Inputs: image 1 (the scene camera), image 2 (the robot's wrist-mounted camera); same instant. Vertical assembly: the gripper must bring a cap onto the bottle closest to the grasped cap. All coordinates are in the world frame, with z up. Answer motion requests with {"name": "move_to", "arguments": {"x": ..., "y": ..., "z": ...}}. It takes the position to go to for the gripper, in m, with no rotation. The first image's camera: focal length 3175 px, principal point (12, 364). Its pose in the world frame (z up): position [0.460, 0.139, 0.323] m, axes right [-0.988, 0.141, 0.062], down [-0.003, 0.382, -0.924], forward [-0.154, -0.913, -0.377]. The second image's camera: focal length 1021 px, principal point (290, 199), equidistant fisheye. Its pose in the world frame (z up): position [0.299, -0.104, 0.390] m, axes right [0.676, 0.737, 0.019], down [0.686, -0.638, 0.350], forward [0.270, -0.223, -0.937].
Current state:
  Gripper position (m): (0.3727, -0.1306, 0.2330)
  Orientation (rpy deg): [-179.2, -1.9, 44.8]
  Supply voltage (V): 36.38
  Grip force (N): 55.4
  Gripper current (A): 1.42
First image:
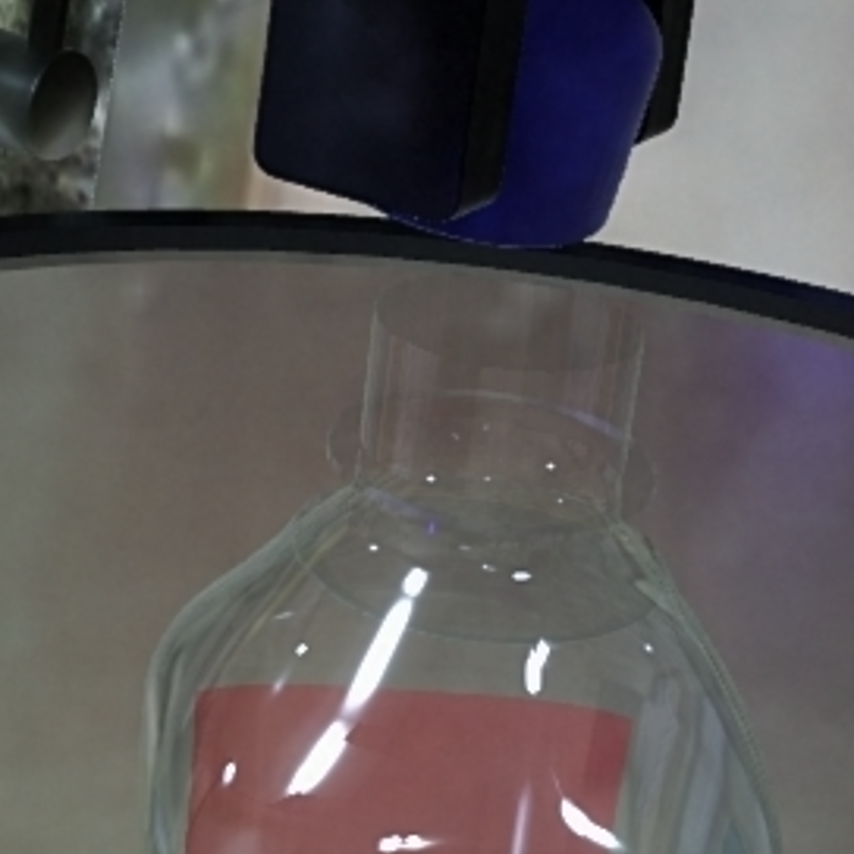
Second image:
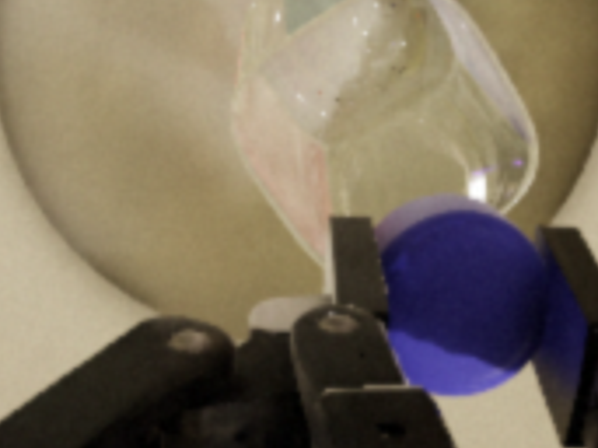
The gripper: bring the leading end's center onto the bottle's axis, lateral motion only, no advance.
{"name": "move_to", "arguments": {"x": 0.3655, "y": -0.1284, "z": 0.2330}}

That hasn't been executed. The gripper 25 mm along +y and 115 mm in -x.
{"name": "move_to", "arguments": {"x": 0.2577, "y": -0.1056, "z": 0.2330}}
